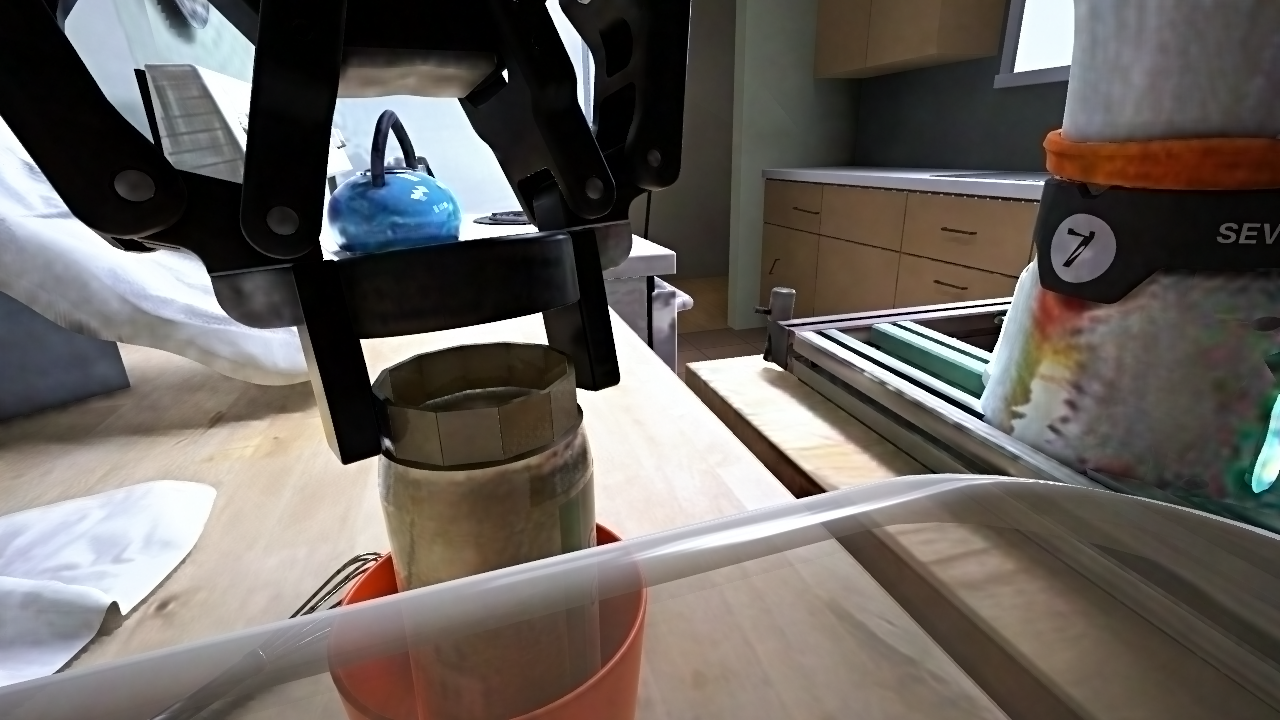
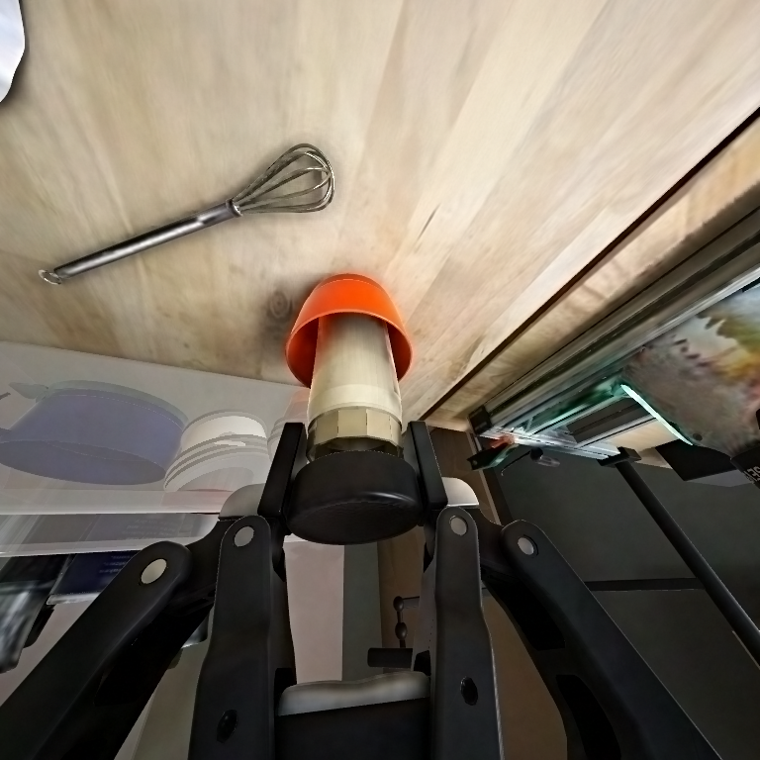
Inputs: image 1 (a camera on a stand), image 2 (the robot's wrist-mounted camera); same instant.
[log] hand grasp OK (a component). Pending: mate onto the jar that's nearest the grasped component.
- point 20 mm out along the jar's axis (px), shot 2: (356, 507)
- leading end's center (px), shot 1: (467, 317)

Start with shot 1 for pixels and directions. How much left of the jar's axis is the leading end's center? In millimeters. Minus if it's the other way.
0.6

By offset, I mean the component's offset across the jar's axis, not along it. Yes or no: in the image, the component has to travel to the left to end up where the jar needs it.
No
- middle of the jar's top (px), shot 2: (355, 457)
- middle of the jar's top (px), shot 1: (477, 371)
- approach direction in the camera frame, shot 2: [-0.08, -0.77, 0.63]
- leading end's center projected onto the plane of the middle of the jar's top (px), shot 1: (473, 368)
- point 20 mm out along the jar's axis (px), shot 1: (466, 280)
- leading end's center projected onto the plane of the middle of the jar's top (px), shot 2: (356, 455)
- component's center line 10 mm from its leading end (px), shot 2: (356, 509)
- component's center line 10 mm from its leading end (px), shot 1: (458, 271)
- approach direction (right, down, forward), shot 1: [0.02, 0.94, 0.33]
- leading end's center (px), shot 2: (356, 482)

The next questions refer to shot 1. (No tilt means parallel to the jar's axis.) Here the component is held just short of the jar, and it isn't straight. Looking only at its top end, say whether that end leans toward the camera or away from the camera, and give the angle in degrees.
Away from the camera, 8°
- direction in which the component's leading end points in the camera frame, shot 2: [-0.07, -0.66, 0.75]
